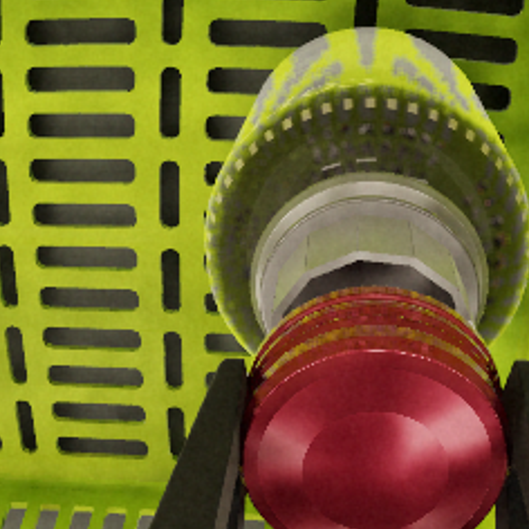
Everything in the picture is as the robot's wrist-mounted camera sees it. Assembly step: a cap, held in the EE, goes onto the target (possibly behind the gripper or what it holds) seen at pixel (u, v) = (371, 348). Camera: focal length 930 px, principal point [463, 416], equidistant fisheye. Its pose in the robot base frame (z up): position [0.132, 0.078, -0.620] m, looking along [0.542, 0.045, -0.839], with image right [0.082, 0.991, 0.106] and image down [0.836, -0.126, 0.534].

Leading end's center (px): [372, 397]
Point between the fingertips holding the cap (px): [376, 377]
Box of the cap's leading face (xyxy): [247, 282, 497, 497]
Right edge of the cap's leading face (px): [497, 391]
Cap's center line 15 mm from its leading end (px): [374, 453]
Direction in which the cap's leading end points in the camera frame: [-0.11, -0.54, 0.84]
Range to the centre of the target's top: 14.7 cm
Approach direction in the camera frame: [-0.11, -0.53, 0.84]
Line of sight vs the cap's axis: 31°
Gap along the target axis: 7.1 mm
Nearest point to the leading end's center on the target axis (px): [372, 371]
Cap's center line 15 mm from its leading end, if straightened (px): [374, 452]
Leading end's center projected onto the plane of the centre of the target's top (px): [371, 374]
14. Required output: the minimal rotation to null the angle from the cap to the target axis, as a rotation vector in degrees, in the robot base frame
[0, 0, 0]
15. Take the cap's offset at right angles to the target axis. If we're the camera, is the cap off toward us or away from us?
away from us
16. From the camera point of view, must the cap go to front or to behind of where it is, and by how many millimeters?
To front, 4.6 mm
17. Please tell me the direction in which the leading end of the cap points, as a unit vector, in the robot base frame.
[-0.01, 0.00, -1.00]
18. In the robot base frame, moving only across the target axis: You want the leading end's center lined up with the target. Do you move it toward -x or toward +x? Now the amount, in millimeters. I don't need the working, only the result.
4.5 mm -x
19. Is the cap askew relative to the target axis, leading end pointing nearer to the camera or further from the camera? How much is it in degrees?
0°
